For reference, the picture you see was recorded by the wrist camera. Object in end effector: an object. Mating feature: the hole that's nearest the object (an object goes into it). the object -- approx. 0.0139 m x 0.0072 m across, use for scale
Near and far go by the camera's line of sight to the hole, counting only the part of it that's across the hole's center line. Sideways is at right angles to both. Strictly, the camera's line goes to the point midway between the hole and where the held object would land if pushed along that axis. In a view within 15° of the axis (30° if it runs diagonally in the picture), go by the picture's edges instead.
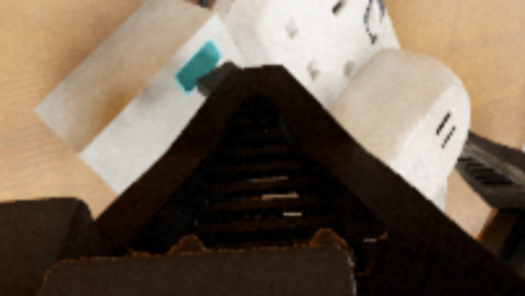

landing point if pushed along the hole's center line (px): [203, 70]
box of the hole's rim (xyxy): [174, 38, 222, 94]
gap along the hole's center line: 4.9 mm
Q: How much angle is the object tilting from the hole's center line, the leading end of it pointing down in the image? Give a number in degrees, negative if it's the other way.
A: -6
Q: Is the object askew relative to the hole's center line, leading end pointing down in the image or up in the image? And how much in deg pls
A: 6 degrees up
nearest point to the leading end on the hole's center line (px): [209, 71]
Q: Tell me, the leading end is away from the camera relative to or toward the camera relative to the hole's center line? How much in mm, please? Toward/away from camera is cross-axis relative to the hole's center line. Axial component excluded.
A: 2.1 mm away
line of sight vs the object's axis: 44 degrees
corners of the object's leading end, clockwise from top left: [195, 80], [229, 59], [231, 71], [198, 92]
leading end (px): [213, 76]
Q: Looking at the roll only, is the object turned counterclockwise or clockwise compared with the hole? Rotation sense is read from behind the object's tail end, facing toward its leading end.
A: clockwise
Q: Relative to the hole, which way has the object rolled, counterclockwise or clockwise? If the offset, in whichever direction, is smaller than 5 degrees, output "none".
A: clockwise
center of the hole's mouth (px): [199, 66]
